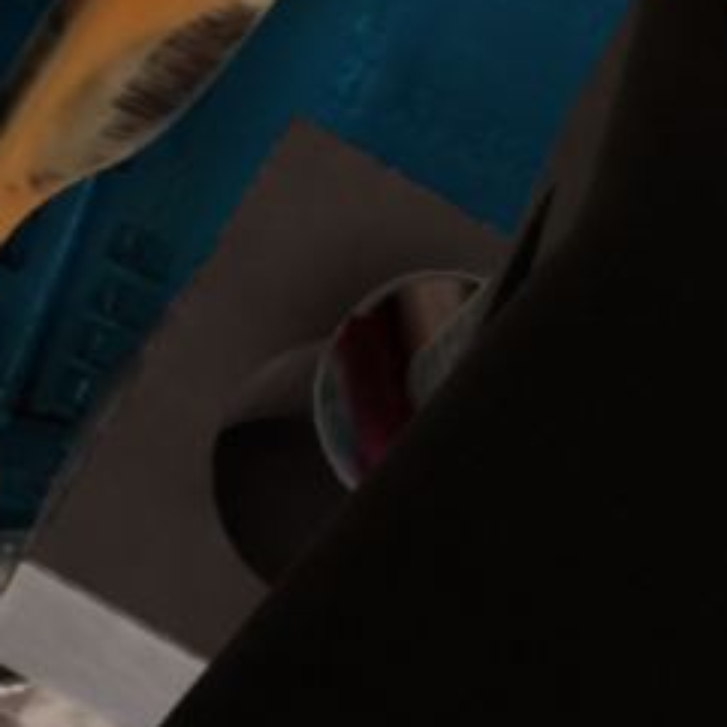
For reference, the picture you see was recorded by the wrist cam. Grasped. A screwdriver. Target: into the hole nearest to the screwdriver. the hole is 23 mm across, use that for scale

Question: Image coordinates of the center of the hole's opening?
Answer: [350, 474]
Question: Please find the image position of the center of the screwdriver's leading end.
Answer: [430, 408]
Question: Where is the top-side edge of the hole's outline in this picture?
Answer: [354, 338]
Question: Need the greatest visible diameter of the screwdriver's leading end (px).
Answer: 244
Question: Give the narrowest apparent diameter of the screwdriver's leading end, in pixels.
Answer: 229
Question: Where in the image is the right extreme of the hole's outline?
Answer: [485, 482]
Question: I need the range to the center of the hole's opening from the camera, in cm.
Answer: 18.8 cm
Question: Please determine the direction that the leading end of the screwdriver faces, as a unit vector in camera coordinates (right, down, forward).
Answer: [-0.29, 0.34, 0.89]
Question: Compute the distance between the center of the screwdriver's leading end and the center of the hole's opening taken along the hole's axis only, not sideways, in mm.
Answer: 5.0
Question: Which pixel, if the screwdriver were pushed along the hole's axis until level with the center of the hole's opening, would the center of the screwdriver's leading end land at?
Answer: [415, 422]
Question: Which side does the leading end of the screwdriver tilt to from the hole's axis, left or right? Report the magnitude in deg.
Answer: 0°
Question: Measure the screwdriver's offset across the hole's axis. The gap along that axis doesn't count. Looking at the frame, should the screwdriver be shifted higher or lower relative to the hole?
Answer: Lower
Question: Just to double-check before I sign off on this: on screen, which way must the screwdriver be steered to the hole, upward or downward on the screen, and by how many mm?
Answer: Downward, 4.7 mm
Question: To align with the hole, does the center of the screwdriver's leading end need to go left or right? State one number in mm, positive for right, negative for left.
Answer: -5.4
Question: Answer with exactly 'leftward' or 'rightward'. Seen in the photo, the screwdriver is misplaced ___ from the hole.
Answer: rightward
